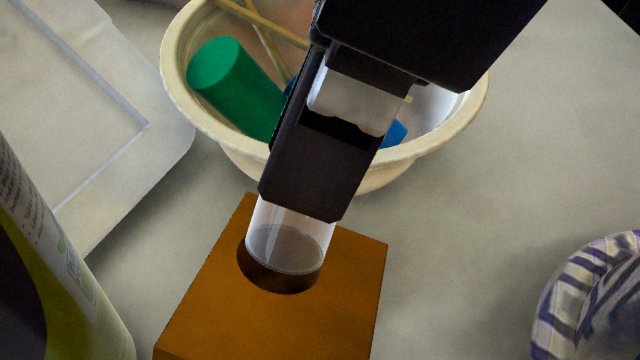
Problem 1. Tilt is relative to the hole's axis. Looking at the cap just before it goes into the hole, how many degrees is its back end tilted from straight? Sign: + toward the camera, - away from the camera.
-11°
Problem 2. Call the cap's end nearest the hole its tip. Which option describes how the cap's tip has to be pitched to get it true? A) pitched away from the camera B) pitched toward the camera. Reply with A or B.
A
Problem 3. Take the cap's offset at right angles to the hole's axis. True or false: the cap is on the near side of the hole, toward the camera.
False
